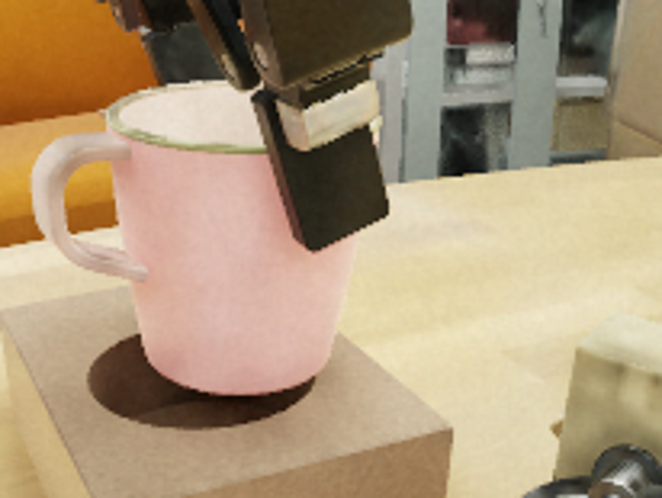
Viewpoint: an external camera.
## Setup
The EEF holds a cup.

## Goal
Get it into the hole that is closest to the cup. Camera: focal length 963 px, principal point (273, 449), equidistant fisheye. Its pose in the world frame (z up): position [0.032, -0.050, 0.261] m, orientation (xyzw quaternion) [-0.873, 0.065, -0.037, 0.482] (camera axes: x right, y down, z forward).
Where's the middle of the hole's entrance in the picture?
(201, 370)
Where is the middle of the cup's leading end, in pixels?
(237, 350)
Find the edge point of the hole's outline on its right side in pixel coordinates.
(316, 367)
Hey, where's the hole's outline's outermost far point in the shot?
(202, 322)
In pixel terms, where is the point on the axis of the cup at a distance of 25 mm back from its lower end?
(239, 265)
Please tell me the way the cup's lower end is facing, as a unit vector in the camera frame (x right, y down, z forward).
[-0.04, 0.83, 0.56]
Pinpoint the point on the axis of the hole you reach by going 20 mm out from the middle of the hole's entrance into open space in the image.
(199, 300)
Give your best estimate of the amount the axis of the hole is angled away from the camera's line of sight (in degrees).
63
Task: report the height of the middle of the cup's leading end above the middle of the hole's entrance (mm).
1.7
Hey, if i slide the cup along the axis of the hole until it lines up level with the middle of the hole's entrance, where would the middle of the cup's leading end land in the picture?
(237, 356)
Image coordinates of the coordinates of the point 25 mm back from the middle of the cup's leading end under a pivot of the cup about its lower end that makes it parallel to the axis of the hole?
(235, 264)
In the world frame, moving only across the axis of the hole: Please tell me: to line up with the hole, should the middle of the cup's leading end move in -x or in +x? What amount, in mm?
10.2 mm -x
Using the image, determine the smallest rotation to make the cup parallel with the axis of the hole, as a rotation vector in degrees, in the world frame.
[-2, -2, 0]
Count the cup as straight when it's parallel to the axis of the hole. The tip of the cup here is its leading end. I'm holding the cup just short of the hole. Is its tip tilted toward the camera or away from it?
Away from the camera.
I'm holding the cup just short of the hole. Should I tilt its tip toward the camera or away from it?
Toward the camera.
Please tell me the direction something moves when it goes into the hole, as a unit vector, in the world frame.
[0.00, 0.00, -1.00]
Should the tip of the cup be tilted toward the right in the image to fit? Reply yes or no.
yes
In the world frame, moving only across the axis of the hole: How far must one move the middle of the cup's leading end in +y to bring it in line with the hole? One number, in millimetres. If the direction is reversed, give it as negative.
-6.6
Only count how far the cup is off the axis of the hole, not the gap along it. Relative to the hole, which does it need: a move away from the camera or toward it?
toward
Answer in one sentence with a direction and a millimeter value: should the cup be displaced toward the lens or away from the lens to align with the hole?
It should be displaced 7.4 mm toward the lens.
